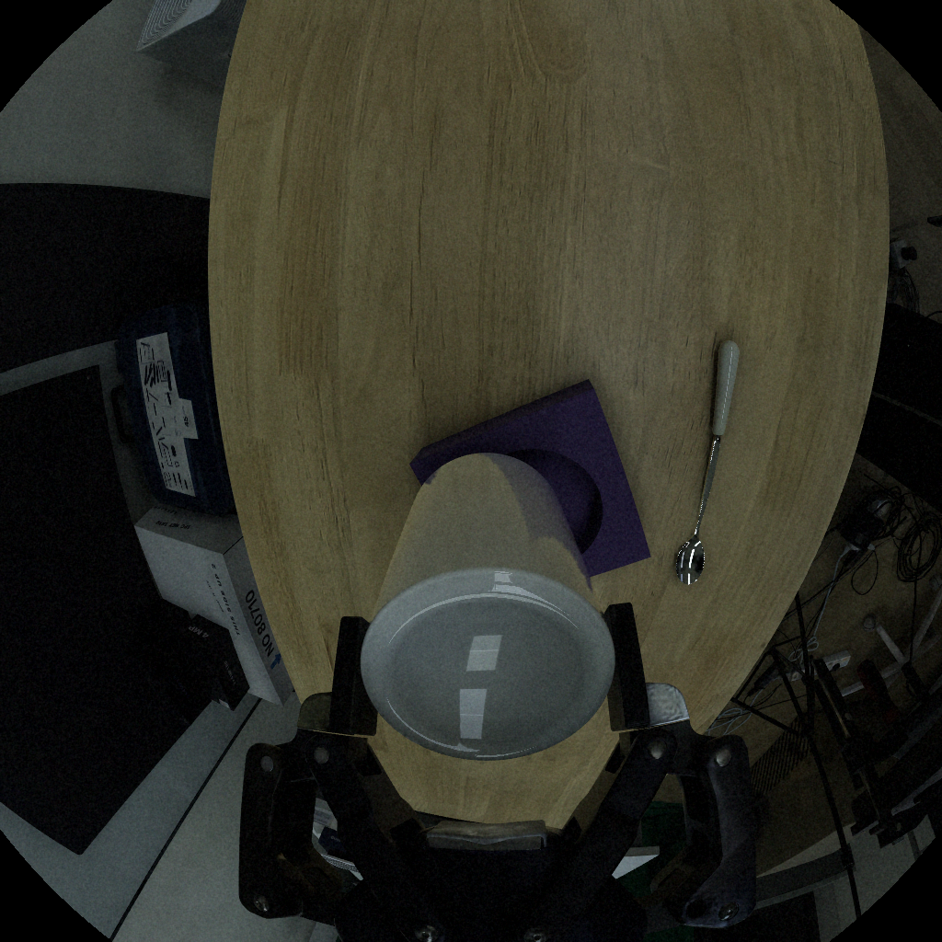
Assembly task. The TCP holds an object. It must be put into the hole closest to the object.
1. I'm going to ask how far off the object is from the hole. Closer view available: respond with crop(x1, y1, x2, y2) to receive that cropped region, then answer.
crop(150, 310, 730, 890)
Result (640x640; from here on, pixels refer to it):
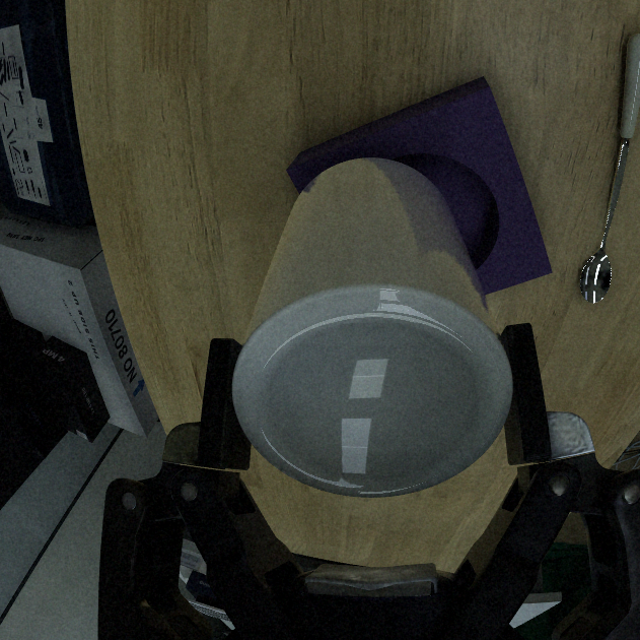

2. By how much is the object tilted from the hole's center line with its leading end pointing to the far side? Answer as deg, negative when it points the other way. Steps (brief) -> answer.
If it were straight, the object would be seen about 32° from end-on
It's seen about 19° from end-on
Its tail end leans 32 - 19 = 13° to the near side, so its leading end points to the far side
So: 13

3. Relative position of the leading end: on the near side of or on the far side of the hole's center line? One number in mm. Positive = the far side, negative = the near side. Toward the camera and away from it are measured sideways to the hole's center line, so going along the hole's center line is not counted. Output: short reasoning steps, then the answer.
Leading end at (371, 242), hole at (423, 226)
Gap along the axis ≈ 31.5 mm
Pushed straight in, it lands at (378, 212)
Its miss has a component of 6.6 px to the near side
Scale that way ≈ 1.57 px/mm
Offset = 6.6 / 1.57 = 4.2 mm
So: -4.2

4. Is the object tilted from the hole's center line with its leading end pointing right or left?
Left

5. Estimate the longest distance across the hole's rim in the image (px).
151

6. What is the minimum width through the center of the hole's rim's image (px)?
133

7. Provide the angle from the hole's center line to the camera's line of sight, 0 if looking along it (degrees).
29

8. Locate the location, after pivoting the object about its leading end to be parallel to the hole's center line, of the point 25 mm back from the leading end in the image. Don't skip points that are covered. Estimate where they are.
(363, 271)

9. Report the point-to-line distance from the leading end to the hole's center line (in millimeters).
26.0

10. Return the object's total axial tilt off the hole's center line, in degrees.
15
